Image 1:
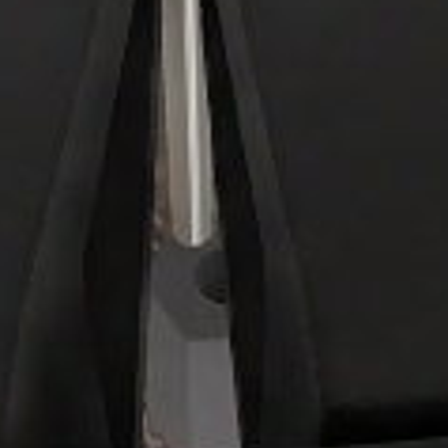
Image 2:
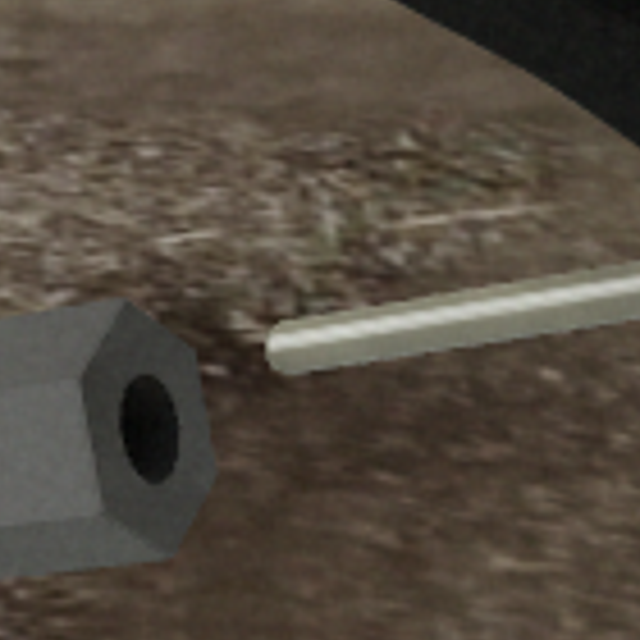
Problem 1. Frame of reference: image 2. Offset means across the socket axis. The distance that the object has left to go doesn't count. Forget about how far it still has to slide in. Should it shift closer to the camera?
Yes
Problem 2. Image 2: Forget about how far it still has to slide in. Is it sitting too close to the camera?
No
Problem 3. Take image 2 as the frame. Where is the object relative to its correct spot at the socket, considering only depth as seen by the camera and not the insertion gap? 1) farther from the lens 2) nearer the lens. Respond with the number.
1
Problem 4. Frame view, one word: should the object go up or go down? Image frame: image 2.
down
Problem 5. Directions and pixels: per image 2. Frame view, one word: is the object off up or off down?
up
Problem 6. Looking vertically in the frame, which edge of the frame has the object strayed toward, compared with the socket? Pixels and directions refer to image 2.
The top edge
